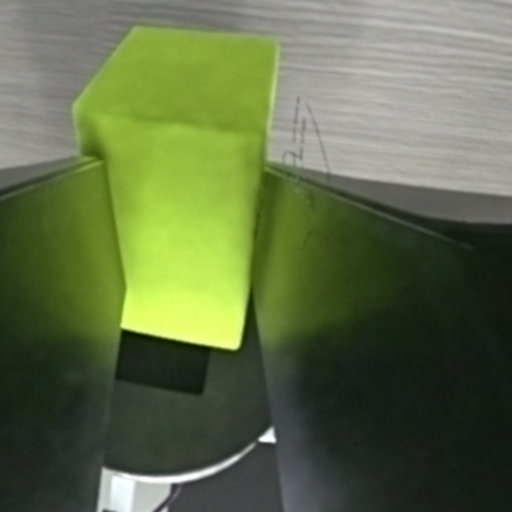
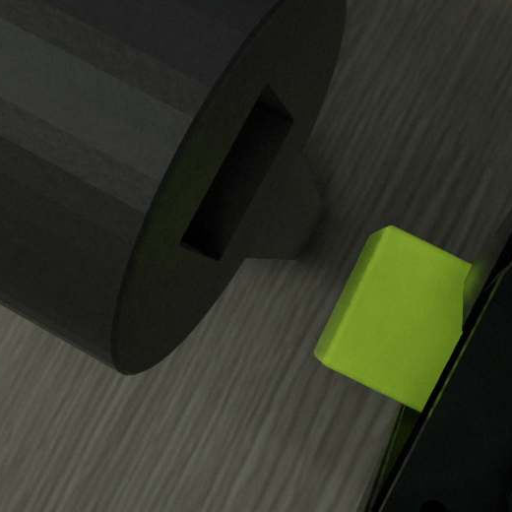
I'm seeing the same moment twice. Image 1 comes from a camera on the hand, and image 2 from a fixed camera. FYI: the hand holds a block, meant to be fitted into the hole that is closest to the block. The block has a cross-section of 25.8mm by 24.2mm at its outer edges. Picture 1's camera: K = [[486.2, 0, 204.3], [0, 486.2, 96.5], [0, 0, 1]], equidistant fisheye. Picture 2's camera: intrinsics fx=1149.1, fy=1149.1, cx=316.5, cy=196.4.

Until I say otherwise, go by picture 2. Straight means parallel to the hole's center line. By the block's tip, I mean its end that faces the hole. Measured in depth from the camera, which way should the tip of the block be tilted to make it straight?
Away from the camera
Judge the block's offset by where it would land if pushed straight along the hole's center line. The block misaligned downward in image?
Yes
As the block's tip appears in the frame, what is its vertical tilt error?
Tip tilted down
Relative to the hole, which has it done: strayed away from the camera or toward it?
away
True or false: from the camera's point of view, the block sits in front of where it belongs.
False
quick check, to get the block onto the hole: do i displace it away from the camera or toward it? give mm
toward the camera, 1.2 mm
